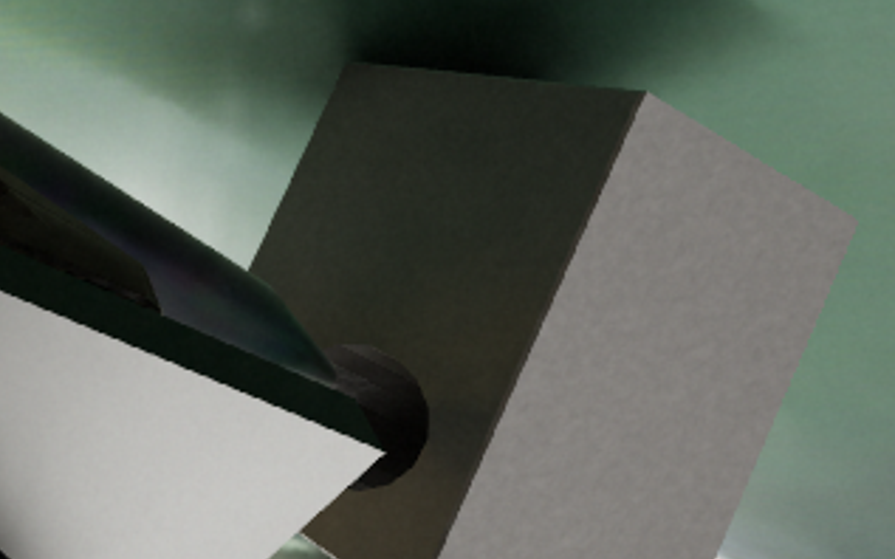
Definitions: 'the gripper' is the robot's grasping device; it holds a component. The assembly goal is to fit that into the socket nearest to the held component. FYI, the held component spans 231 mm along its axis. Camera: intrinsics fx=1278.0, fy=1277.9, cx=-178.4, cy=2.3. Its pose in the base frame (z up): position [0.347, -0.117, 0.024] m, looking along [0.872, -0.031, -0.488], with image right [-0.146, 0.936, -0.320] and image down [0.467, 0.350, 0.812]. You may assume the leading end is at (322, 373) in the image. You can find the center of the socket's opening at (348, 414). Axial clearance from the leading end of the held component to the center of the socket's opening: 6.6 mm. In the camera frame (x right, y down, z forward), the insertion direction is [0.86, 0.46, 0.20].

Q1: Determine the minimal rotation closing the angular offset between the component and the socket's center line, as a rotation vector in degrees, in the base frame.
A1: [-1, 0, -1]
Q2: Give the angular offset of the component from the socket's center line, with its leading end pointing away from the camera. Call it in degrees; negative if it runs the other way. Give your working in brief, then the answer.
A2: If it were straight, the component would be seen about 53° from end-on
It's seen about 54° from end-on
Its tail end leans 54 - 53 = 1° farther from the camera, so its leading end points closer to the camera
=> -1
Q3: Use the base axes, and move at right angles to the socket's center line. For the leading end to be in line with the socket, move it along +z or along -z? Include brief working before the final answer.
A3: Move down in the image ≈ 4.3 mm, along [0.40, -0.11, 0.91]
Move farther from the camera ≈ -2.1 mm, along [0.88, -0.24, -0.42]
z: 4.3 × 0.91 + -2.1 × -0.42 = 4.8 mm
=> +z
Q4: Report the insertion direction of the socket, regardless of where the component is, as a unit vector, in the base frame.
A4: [0.26, 0.96, 0.00]
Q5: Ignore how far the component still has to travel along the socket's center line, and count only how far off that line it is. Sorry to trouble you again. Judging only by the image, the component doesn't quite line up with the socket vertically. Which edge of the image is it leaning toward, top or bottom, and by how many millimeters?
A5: Top, 4.3 mm
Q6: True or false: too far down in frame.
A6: False
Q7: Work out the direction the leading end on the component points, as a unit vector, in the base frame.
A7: [0.25, 0.97, 0.01]
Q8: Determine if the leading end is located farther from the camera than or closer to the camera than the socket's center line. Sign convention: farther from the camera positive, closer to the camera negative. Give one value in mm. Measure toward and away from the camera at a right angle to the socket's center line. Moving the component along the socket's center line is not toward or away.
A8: +2.1
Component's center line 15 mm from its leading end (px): (255, 339)
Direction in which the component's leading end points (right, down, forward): [0.87, 0.47, 0.18]
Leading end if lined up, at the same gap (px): (319, 399)
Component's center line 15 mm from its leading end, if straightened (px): (256, 339)
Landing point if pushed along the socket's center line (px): (351, 388)
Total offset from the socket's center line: 4.8 mm
